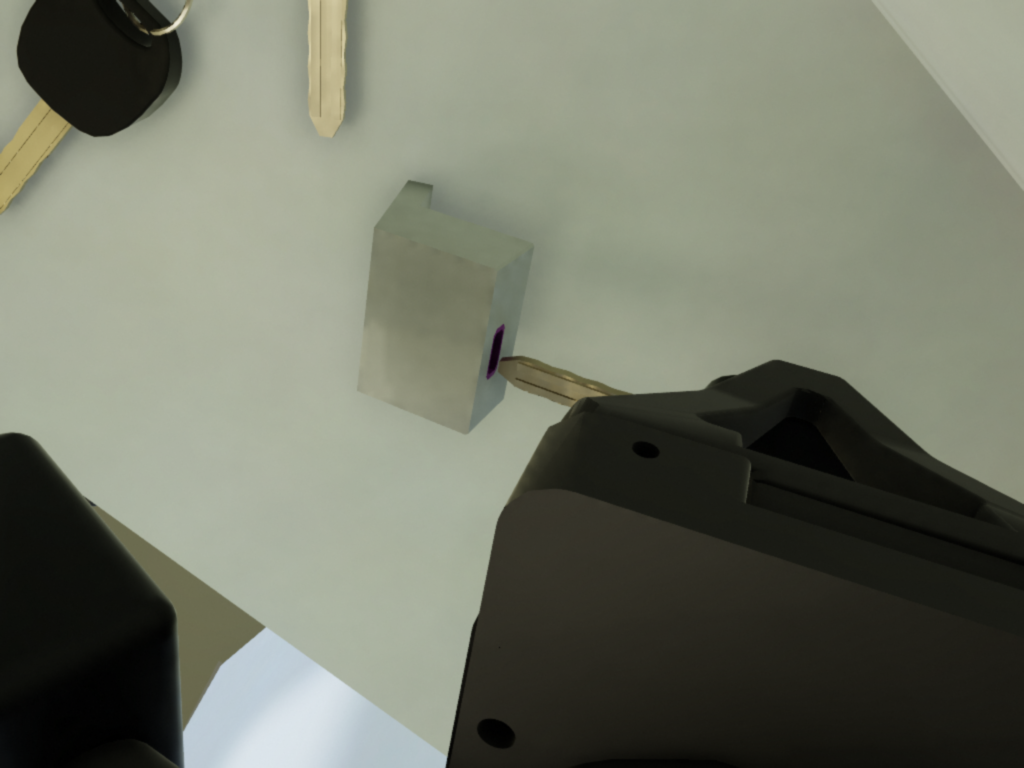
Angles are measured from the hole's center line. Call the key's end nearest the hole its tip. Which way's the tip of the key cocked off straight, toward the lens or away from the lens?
Toward
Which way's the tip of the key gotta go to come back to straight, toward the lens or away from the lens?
Away
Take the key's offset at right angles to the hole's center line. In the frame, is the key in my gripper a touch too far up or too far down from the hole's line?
down
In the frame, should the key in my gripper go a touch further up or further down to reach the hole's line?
up
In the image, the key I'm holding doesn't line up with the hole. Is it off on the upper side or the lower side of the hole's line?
lower
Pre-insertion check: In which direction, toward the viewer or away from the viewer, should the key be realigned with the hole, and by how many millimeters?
Toward the viewer, 2 mm
